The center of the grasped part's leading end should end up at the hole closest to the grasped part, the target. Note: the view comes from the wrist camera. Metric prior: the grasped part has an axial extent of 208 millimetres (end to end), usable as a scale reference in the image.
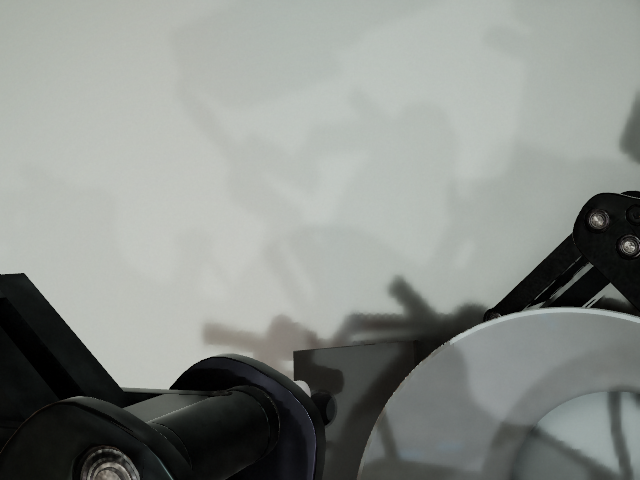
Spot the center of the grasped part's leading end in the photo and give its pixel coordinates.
(299, 395)
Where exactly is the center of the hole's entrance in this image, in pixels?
(320, 409)
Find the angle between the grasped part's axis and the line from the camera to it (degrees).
37.8
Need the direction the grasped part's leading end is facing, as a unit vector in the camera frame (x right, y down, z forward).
[0.59, 0.09, 0.80]
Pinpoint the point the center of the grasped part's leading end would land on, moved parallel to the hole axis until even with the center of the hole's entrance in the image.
(347, 399)
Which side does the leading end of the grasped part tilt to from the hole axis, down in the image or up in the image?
up
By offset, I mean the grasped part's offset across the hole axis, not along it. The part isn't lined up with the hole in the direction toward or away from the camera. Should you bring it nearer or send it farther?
Farther
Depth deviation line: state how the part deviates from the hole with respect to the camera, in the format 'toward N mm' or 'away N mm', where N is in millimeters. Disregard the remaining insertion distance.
toward 8.9 mm
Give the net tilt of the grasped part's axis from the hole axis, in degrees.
10.6
